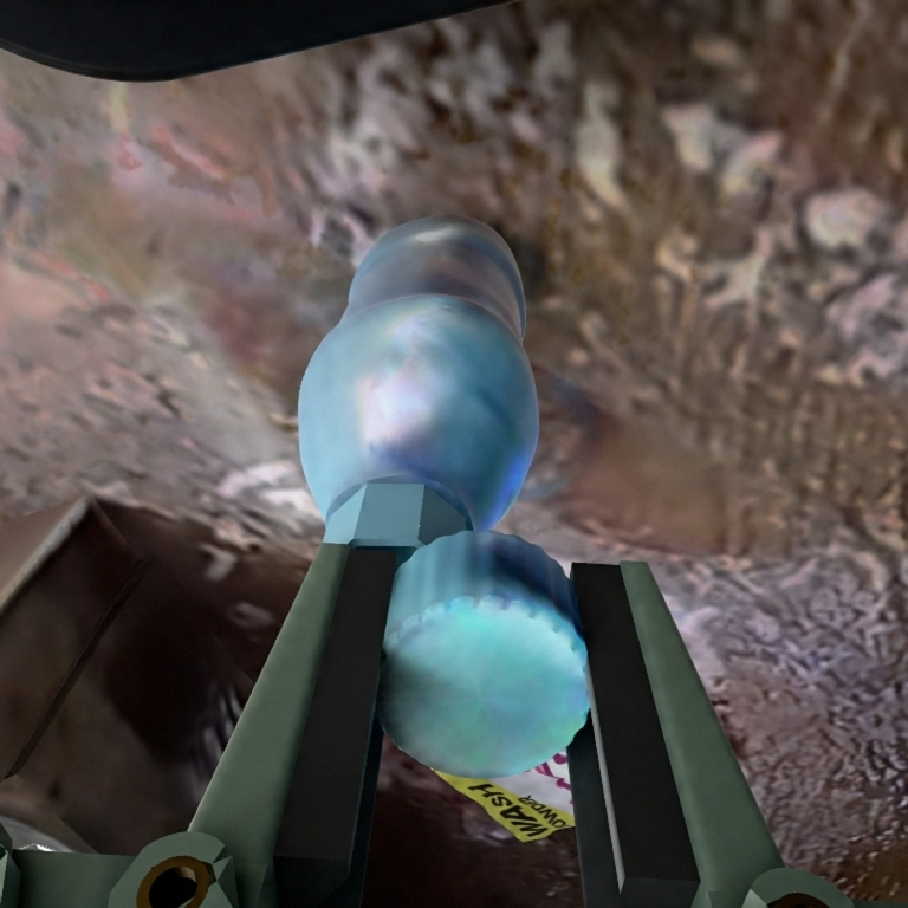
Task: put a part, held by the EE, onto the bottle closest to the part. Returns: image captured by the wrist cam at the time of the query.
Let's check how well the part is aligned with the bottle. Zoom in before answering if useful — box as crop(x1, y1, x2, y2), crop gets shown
crop(280, 390, 780, 890)
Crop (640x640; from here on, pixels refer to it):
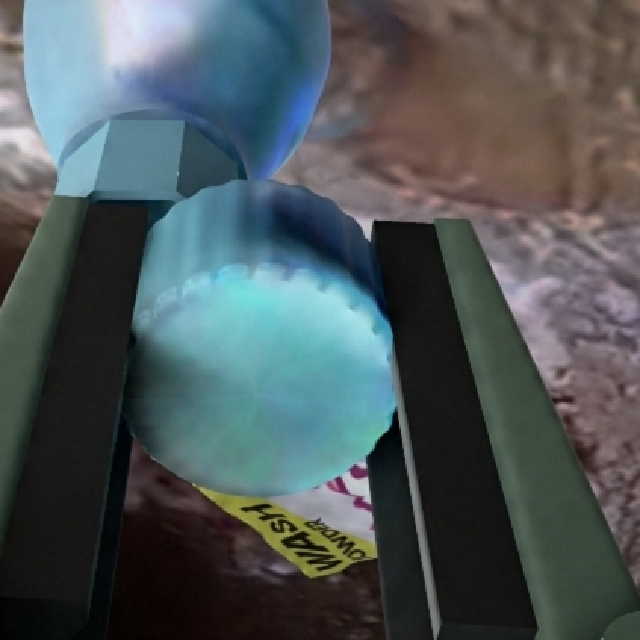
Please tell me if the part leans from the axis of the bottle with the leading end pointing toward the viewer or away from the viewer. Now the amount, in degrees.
9.6° away
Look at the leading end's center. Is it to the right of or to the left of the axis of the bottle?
right
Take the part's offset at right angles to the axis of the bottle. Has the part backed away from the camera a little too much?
No
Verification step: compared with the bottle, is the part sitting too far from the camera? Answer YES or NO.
NO
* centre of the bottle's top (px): (140, 266)
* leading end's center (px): (256, 288)
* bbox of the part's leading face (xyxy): [130, 176, 382, 391]
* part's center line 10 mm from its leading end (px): (257, 337)
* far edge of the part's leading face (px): (245, 391)
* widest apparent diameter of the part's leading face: 253 px
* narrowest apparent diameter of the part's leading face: 214 px
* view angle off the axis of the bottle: 42.5°
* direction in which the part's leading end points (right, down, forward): [0.02, -0.36, 0.93]
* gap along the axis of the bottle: 4.4 mm
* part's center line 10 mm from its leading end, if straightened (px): (256, 349)
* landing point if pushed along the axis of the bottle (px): (256, 265)
